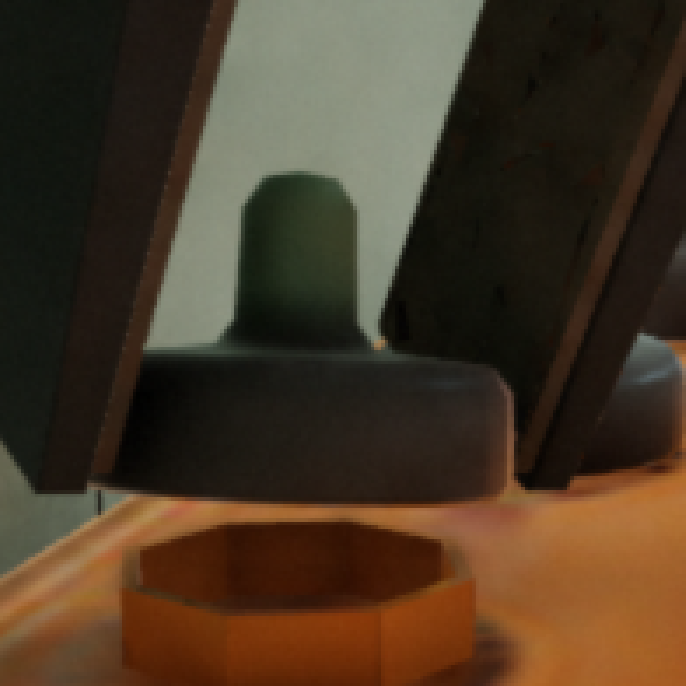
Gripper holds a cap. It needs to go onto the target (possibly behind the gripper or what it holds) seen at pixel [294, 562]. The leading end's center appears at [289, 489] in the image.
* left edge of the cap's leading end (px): [68, 481]
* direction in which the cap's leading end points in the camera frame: [-0.04, 0.98, 0.21]
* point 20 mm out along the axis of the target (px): [291, 317]
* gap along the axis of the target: 6.1 mm
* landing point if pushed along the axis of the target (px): [290, 561]
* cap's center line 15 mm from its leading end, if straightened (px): [287, 303]
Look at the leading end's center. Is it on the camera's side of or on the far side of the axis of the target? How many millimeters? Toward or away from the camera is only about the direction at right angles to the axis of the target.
0.2 mm to the far side
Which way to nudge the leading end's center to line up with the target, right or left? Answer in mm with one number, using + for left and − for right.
-0.3
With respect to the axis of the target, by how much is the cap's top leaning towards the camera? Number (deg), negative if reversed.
-10.3
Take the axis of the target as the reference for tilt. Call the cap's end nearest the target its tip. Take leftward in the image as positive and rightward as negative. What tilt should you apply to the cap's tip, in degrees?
-2.9°
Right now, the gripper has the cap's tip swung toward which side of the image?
Left
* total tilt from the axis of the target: 10.7 deg
